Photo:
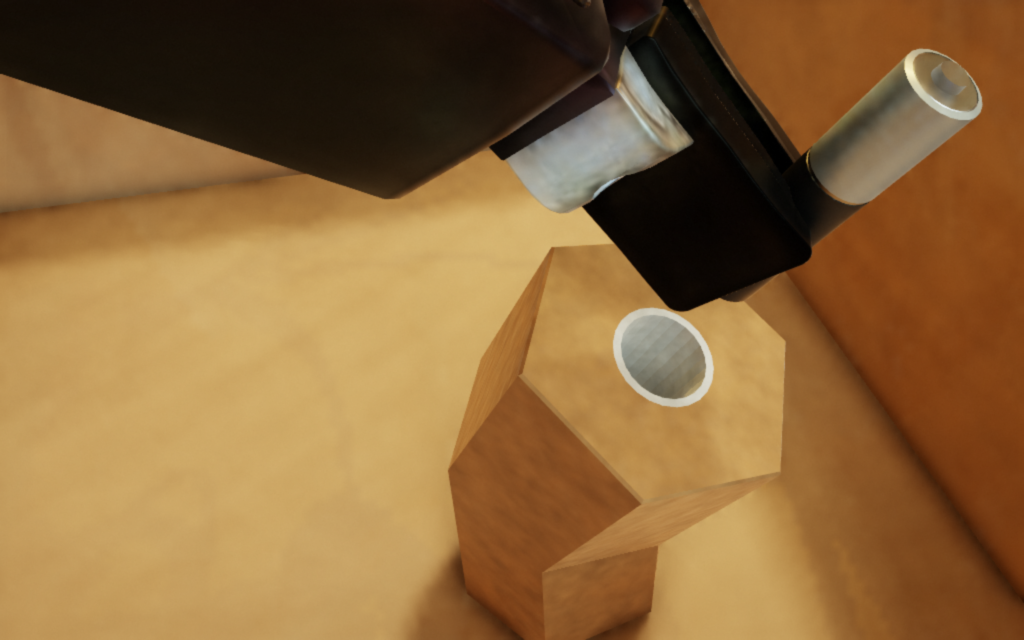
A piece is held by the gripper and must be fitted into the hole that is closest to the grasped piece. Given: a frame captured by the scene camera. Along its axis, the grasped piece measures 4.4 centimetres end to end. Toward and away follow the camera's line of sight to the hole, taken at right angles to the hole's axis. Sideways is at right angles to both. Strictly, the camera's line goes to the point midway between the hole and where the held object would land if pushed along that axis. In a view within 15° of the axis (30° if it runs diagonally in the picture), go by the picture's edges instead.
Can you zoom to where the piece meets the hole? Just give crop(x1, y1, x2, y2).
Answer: crop(440, 10, 880, 450)
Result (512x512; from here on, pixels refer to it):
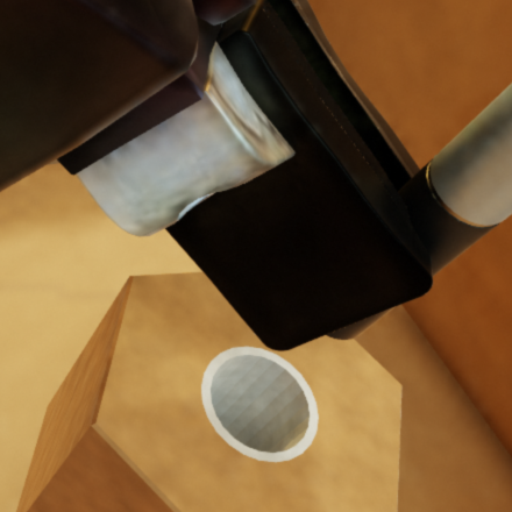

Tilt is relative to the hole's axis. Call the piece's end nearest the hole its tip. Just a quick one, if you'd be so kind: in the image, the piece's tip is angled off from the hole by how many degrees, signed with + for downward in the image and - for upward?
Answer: -3.0°

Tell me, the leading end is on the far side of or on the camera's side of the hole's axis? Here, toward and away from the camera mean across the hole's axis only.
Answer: far side

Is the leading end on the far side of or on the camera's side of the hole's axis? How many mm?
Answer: 5 mm to the far side

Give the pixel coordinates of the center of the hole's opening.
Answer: [260, 402]

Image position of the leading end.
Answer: [332, 307]

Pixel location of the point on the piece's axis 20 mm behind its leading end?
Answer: [431, 219]

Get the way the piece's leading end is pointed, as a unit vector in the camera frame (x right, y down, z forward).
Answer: [-0.36, 0.46, 0.82]

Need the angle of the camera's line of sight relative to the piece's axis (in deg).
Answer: 47.7

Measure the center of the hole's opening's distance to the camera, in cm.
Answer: 13.8 cm

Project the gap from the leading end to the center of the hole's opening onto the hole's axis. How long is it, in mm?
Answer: 18 mm

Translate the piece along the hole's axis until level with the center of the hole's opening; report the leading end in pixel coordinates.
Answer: [268, 371]
